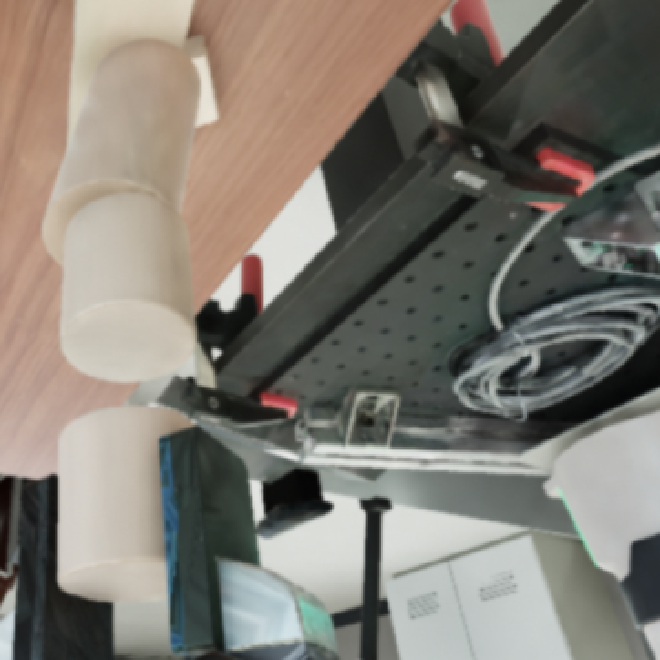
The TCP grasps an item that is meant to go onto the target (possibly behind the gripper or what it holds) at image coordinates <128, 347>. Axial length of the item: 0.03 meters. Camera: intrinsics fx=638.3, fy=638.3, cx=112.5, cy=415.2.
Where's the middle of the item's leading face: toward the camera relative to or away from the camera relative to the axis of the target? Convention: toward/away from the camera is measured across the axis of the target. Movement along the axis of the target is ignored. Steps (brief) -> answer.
Leading end at (129, 439), target at (128, 347)
Gap along the axis ≈ 18.0 mm
Pushed straight on, it lands at (127, 365)
Its miss has a component of 18.8 px away from the camera
Scale that way ≈ 2.68 px/mm
Offset = 18.8 / 2.68 = 7.0 mm
Answer: away

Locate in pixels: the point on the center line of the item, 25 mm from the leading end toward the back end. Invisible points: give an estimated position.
(135, 559)

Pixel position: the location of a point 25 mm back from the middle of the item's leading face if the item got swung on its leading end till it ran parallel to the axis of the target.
(131, 559)
